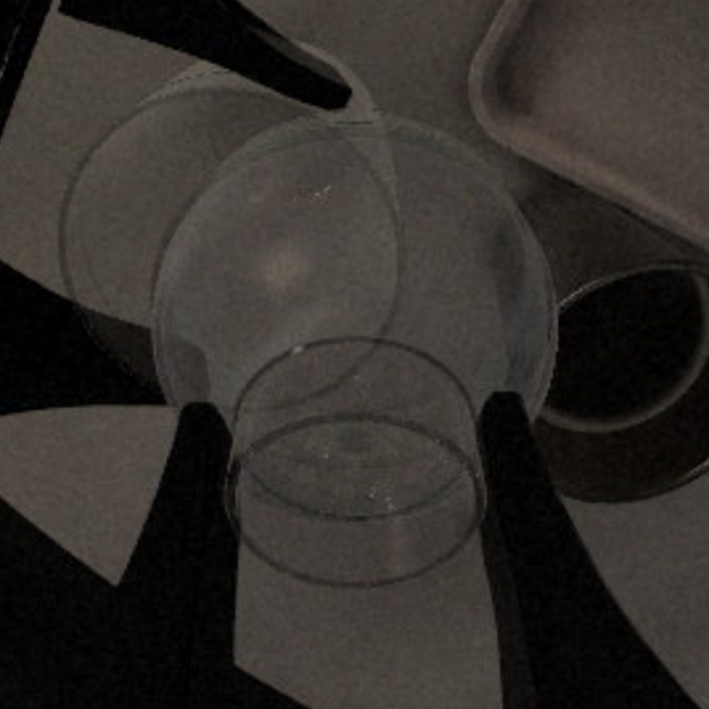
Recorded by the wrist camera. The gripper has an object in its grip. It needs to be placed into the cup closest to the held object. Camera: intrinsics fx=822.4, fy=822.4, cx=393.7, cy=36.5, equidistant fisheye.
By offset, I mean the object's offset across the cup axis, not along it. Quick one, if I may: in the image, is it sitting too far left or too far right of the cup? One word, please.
right
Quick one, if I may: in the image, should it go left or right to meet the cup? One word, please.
left
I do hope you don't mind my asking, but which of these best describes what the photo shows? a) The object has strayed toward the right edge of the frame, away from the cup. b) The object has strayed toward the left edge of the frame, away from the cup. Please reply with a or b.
a
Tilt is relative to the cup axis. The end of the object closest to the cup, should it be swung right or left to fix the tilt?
It should be swung right.
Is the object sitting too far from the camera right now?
No
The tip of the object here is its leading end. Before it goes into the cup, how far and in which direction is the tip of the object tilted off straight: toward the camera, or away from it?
6° toward the camera
